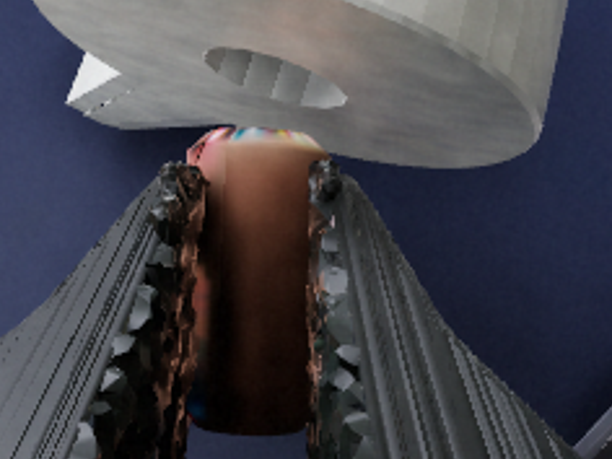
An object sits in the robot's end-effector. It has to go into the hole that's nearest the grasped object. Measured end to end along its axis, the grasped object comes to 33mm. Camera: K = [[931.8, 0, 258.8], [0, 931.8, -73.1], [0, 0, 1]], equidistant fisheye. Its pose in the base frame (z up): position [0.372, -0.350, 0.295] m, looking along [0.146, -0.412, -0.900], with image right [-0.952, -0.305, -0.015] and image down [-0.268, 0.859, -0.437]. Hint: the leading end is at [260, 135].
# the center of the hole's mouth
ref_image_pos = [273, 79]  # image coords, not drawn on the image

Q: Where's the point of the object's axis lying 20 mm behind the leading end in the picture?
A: [252, 313]

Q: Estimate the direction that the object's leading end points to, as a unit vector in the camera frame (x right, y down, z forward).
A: [0.04, -0.93, 0.37]

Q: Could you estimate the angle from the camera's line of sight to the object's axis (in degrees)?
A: 80.9

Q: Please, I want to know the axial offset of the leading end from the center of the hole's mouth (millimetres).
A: 7.2

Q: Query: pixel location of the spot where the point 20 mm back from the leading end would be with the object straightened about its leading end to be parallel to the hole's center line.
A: [203, 304]

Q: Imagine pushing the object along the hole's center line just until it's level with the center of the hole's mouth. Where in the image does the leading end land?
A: [279, 77]

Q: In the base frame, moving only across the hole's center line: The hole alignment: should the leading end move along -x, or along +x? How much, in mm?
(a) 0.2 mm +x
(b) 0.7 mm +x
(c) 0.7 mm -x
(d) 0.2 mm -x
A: b

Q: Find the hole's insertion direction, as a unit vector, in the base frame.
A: [0.00, -1.00, 0.00]

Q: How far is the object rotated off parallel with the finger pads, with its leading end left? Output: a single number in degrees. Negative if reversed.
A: -0.2

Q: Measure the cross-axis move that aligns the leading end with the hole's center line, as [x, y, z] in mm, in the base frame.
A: [0.7, 0.0, -1.6]

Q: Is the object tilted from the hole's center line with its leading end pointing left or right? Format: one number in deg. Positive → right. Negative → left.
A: -15.5
